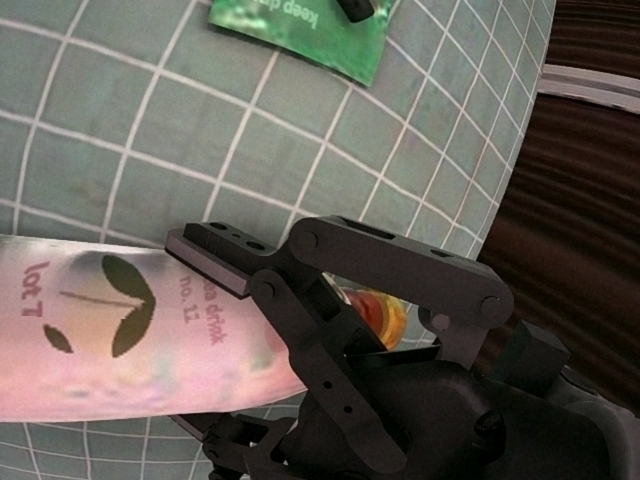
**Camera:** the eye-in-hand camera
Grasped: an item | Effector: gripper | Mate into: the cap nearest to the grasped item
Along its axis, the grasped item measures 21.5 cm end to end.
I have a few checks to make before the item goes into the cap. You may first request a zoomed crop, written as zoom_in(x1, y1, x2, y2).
zoom_in(210, 180, 470, 440)
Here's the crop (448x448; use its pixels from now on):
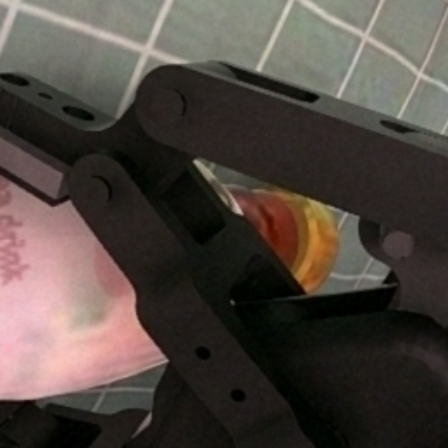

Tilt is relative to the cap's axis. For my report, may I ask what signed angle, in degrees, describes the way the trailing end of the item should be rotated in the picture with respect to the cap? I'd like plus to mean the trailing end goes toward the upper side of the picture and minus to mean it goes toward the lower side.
+12°

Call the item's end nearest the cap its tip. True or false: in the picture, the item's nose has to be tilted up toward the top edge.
False

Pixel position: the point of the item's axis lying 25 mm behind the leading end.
[209, 245]

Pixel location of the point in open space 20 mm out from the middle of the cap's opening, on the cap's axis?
[230, 232]

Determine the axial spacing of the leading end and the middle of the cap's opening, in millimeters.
5.8

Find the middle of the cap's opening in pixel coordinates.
[268, 240]

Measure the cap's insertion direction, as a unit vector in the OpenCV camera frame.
[0.74, 0.31, 0.60]

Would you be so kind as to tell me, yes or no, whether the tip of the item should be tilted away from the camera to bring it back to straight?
No

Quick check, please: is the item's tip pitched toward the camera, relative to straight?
No

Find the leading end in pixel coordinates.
[258, 238]

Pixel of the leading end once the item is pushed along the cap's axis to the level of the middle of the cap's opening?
[269, 241]
